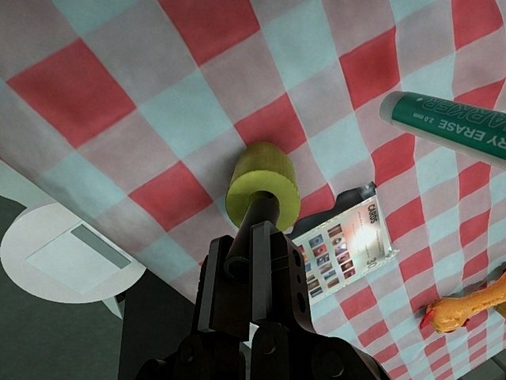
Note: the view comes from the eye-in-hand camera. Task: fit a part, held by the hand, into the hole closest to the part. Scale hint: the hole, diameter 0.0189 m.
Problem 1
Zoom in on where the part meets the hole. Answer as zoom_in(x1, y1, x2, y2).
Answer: zoom_in(190, 130, 350, 290)
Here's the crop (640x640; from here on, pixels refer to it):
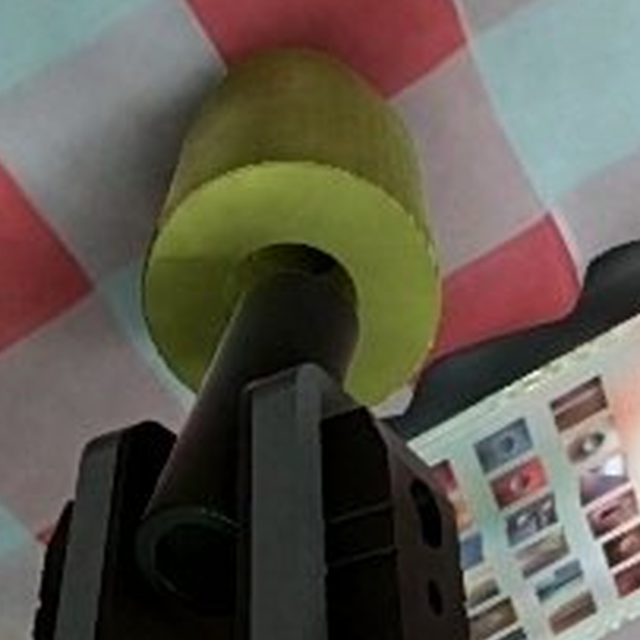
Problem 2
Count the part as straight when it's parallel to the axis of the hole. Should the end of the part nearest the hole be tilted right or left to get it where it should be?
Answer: left
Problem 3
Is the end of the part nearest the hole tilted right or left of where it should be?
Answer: right
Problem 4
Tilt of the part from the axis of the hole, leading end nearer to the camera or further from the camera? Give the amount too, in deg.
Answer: 3° nearer
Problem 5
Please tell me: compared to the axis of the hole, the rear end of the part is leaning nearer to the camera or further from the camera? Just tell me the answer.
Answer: further
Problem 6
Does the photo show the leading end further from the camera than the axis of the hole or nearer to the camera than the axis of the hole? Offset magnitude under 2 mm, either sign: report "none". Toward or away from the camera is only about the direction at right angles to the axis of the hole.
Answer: nearer
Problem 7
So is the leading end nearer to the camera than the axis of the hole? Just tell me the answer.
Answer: yes
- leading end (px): (298, 324)
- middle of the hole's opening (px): (290, 304)
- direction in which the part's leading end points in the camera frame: [0.25, -0.45, 0.86]
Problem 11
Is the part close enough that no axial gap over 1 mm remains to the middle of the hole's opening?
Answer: no
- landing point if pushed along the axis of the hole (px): (301, 279)
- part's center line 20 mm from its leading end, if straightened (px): (292, 413)
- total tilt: 11°
